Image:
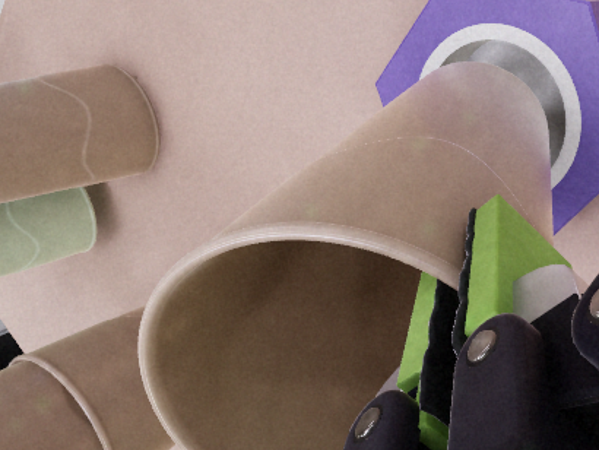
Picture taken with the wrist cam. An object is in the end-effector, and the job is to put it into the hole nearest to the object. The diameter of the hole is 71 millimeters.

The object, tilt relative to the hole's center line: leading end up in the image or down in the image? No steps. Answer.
Up

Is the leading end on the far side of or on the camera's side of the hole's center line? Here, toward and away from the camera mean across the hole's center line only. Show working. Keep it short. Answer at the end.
Leading end at [474, 133], hole at [492, 118]
Gap along the axis ≈ 12.3 mm
Pushed straight in, it lands at [486, 128]
Its miss has a component of 9.4 px away from the camera
Scale that way ≈ 1.89 px/mm
Offset = 9.4 / 1.89 = 5.0 mm
Answer: Far side

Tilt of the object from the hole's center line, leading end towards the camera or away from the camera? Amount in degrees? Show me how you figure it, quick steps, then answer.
Leading end at [474, 133]
50 mm back along its center line: [451, 182]
If it were straight, that would be at [412, 162]
The difference has a component of 22.8 px towards the camera
At about 2.17 px/mm, that's 22.8 / 2.17 = 10.5 mm
Its rear end leans asin(10.5 / 50) = 12° that way, so its leading end points away from the camera
Answer: 12 degrees away
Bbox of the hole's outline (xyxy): [427, 39, 565, 192]
